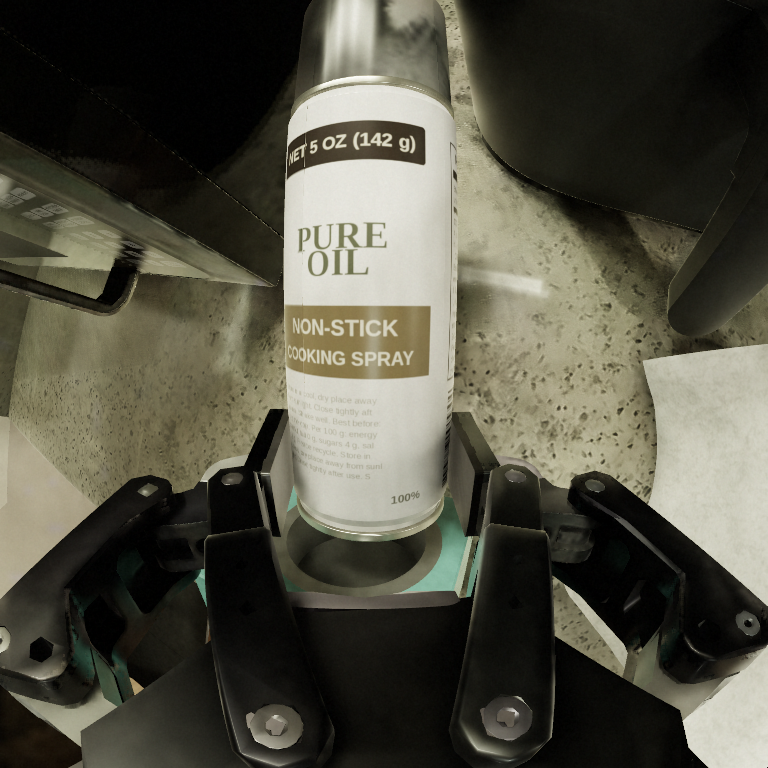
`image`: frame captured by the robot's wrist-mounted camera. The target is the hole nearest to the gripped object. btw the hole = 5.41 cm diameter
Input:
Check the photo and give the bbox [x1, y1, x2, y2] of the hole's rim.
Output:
[286, 496, 426, 587]

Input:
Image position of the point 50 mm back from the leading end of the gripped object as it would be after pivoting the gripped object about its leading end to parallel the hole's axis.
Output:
[368, 360]

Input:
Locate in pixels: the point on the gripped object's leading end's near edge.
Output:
[373, 542]

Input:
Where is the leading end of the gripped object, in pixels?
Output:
[370, 499]

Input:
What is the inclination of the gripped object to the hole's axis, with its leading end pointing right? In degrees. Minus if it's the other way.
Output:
-1

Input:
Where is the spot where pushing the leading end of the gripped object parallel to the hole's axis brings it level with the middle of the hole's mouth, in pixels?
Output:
[371, 543]

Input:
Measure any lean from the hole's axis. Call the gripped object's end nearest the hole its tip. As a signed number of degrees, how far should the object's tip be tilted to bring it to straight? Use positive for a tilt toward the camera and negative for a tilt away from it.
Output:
-6°

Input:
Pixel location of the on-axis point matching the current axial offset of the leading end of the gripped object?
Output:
[354, 492]

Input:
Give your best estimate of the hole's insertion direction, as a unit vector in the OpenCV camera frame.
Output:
[0.00, 0.95, 0.32]

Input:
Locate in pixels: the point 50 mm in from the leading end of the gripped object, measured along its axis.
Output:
[370, 357]

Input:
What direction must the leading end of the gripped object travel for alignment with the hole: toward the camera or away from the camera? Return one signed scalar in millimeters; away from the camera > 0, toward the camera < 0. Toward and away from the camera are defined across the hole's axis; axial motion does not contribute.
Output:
4.4

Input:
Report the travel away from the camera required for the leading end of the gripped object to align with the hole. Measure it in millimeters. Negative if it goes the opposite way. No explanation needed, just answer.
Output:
4.4

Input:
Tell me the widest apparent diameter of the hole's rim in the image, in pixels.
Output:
140 px

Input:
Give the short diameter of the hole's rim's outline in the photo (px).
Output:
91 px

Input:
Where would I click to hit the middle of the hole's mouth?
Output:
[356, 536]

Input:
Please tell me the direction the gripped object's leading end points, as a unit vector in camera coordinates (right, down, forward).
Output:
[-0.01, 0.97, 0.23]
